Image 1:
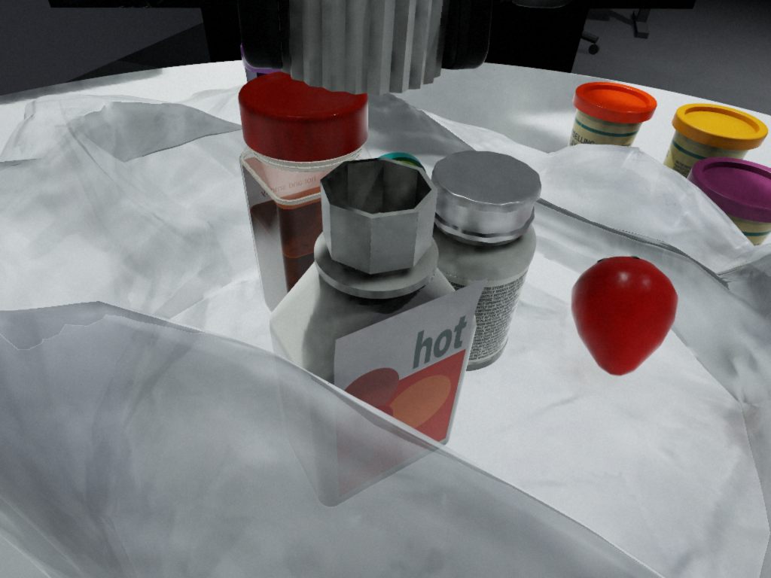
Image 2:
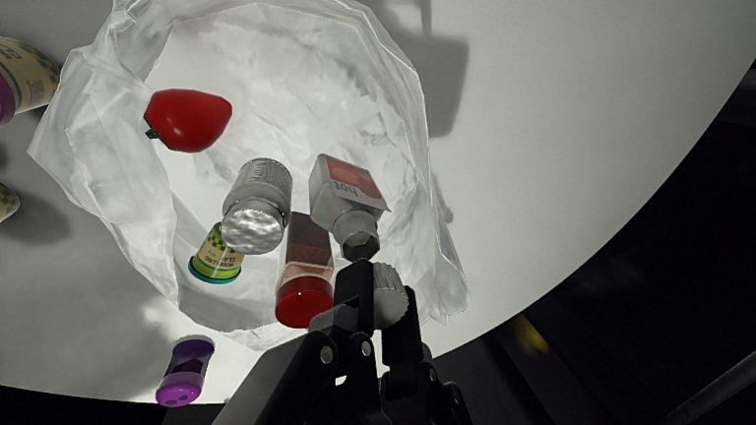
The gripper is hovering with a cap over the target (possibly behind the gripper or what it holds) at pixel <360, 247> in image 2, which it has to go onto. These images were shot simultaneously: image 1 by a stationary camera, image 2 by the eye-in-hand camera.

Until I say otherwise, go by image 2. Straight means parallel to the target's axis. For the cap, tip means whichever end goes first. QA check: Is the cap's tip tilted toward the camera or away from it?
The tip is tilted 2° away from the camera.
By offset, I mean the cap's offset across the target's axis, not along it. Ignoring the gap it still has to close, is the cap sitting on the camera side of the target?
No
